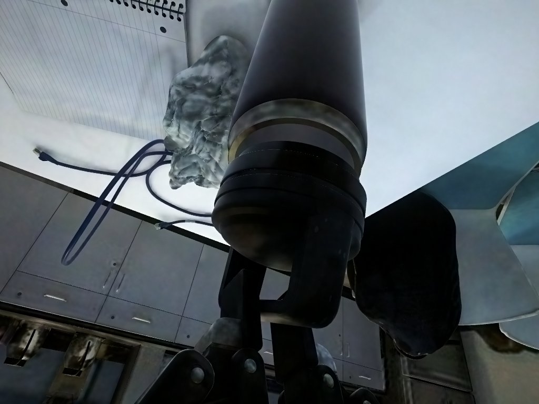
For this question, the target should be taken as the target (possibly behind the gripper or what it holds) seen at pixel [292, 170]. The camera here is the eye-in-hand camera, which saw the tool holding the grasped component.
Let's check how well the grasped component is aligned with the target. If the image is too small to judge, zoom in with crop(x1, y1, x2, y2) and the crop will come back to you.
crop(110, 50, 430, 370)
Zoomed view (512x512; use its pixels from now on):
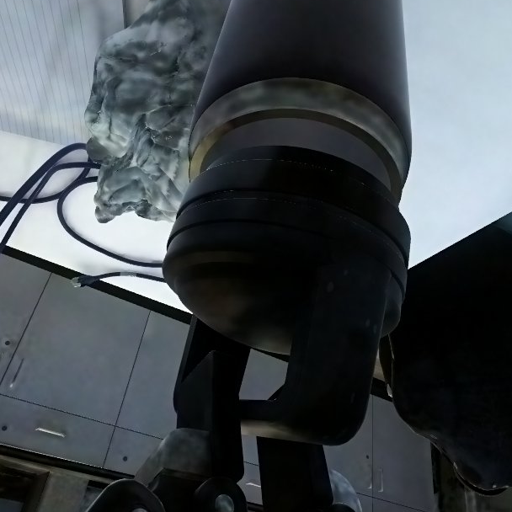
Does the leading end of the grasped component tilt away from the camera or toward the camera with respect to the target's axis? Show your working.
If it were straight, the grasped component would be seen about 50° from end-on
It's seen about 59° from end-on
Its back end leans 59 - 50 = 9° away from the camera, so its leading end points toward the camera
=> Toward
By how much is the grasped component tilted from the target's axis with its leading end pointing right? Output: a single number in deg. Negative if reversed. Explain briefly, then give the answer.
Leading end at (297, 210)
50 mm back along its center line: (266, 348)
If it were straight, that would be at (281, 342)
The difference has a component of 14.5 px left
At about 3.37 px/mm, that's 14.5 / 3.37 = 4.3 mm
Its back end leans asin(4.3 / 50) = 5° that way, so its leading end points right
=> 5
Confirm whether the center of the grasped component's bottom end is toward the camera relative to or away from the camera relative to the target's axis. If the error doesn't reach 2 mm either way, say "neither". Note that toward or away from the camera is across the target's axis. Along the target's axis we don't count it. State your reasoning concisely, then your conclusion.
Leading end at (297, 210), target at (292, 193)
Gap along the axis ≈ 10.4 mm
Pushed straight in, it lands at (299, 188)
Its miss has a component of 6.1 px toward the camera
Scale that way ≈ 1.83 px/mm
Offset = 6.1 / 1.83 = 3.3 mm
=> Toward
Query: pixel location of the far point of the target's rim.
(286, 247)
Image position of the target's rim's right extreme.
(388, 204)
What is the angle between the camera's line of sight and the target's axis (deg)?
49°
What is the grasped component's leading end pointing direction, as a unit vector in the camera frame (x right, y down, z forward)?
[0.23, -0.87, 0.43]
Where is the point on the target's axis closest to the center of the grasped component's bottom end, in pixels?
(289, 215)
